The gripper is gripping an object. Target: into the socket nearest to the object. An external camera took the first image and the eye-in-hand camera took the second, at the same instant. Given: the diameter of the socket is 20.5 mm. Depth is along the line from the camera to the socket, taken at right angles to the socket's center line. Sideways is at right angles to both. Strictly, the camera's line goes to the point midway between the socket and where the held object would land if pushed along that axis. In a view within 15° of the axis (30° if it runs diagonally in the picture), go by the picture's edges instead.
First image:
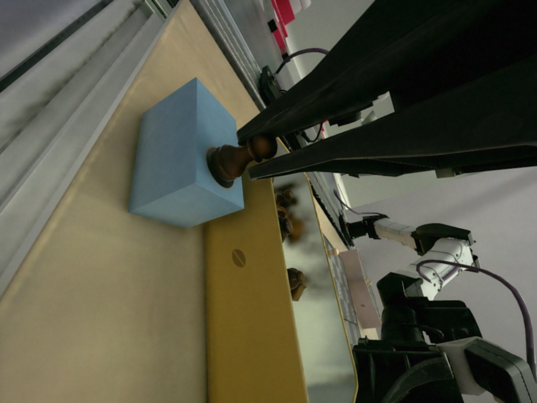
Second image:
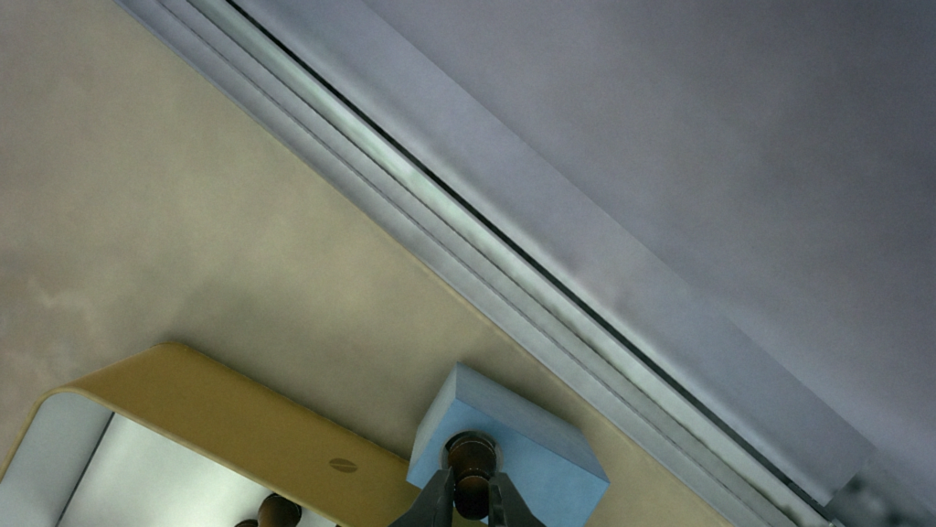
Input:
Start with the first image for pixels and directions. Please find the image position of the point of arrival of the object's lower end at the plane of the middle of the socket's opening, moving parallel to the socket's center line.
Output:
(218, 167)
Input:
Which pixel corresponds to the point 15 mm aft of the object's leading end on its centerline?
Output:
(248, 153)
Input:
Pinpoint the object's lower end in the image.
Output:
(221, 166)
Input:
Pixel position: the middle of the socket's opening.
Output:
(221, 167)
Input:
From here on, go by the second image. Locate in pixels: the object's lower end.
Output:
(471, 455)
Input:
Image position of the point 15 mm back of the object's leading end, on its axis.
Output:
(473, 480)
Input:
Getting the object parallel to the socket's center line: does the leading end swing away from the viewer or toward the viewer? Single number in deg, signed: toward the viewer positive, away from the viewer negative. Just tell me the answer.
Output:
0
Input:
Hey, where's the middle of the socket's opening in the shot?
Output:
(470, 459)
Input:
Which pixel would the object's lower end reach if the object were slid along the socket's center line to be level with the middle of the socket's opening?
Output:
(471, 453)
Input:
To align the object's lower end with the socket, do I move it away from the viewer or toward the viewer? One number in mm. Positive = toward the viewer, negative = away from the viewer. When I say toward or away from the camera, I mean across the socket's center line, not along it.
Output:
-2.4
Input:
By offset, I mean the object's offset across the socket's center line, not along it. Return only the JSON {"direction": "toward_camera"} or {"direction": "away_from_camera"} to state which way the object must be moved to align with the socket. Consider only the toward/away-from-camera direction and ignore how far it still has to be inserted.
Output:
{"direction": "away_from_camera"}
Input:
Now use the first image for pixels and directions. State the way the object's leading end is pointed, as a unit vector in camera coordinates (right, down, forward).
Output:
[-0.88, 0.31, 0.37]
